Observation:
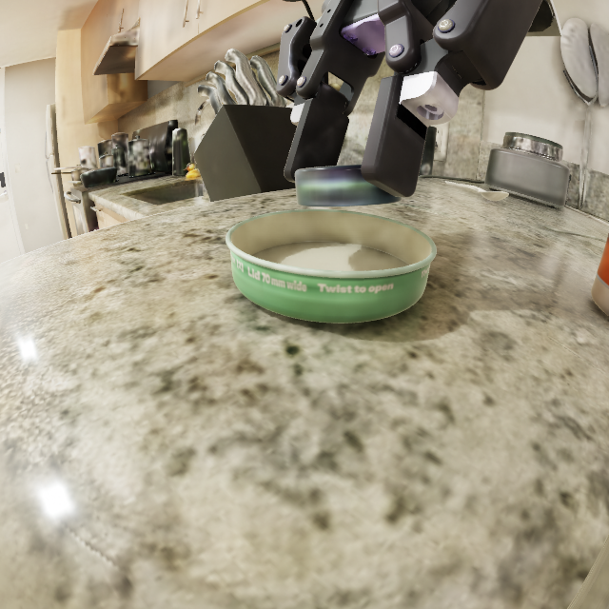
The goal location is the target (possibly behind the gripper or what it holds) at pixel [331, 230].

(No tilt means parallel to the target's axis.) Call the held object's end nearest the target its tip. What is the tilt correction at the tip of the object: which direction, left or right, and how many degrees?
Left, 7°
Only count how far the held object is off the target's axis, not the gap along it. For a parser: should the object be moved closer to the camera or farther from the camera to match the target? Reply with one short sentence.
It should be moved closer to the camera.
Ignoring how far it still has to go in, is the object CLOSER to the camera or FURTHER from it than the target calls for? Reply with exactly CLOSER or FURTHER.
FURTHER
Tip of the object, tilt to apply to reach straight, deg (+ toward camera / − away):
-5°
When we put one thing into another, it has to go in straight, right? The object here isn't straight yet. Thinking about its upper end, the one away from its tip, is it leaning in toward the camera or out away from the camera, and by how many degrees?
Out away from the camera, 5 degrees.
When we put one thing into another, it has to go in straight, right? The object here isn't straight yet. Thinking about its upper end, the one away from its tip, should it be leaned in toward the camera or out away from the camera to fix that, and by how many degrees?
In toward the camera, 5 degrees.
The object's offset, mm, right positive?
5.9 mm
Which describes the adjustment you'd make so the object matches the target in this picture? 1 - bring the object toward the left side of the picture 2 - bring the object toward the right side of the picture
1
